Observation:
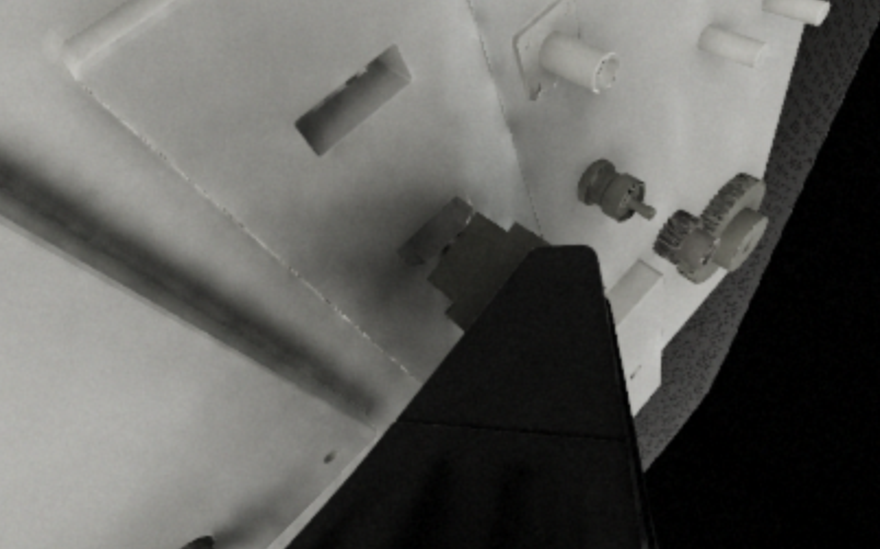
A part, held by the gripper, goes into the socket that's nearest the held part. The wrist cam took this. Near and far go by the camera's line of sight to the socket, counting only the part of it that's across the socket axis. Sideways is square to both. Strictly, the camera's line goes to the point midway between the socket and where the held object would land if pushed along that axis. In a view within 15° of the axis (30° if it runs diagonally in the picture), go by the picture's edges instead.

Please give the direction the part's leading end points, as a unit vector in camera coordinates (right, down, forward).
[-0.65, -0.44, 0.62]
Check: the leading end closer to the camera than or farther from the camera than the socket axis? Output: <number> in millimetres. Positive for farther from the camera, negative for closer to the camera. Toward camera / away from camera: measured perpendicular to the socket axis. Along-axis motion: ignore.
0
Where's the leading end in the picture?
x=462, y=252
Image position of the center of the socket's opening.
x=439, y=232
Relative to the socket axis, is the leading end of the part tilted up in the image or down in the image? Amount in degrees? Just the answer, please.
2 degrees down
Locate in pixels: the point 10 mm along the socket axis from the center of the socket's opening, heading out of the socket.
x=470, y=258
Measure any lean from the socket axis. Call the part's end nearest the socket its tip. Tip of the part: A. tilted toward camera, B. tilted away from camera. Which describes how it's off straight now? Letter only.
B
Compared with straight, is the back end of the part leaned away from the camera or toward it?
Toward the camera
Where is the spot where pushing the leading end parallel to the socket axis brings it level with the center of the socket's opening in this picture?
x=437, y=232
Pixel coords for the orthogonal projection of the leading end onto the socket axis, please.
x=463, y=252
